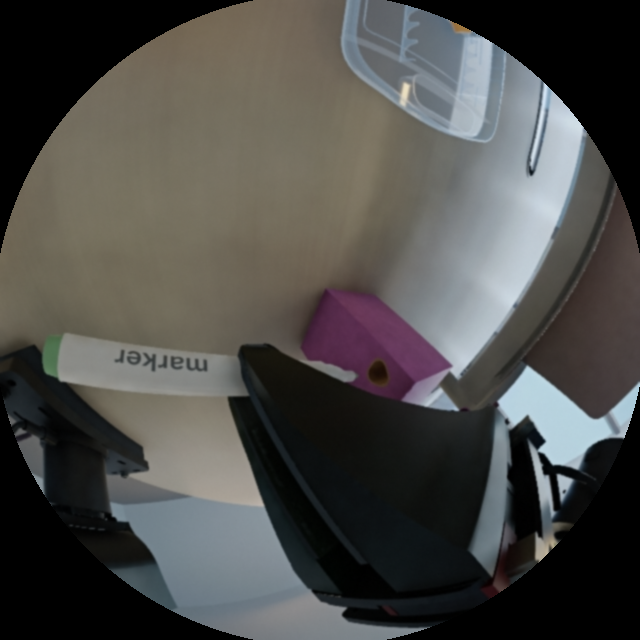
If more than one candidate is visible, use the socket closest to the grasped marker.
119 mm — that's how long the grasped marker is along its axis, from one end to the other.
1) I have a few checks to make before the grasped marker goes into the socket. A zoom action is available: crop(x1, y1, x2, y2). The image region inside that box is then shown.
crop(300, 320, 400, 420)
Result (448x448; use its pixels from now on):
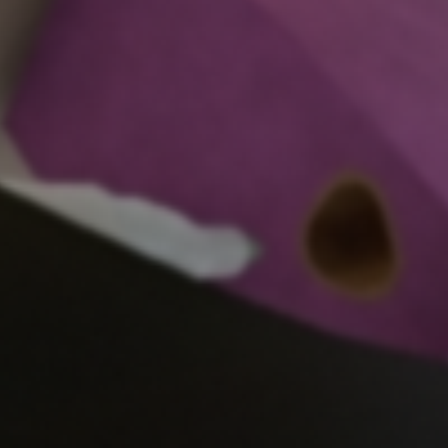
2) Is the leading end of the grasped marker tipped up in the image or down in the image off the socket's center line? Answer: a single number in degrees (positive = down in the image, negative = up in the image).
6
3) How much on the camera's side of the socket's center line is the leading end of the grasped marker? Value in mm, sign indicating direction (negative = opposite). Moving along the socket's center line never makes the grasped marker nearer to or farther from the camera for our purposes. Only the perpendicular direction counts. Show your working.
Leading end at [259, 249], socket at [350, 239]
Gap along the axis ≈ 14.3 mm
Pushed straight in, it lands at [343, 230]
Its miss has a component of 4.6 px away from the camera
Scale that way ≈ 6.5 px/mm
Offset = 4.6 / 6.5 = 0.7 mm
Answer: -0.7
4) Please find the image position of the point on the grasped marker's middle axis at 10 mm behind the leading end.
[198, 252]
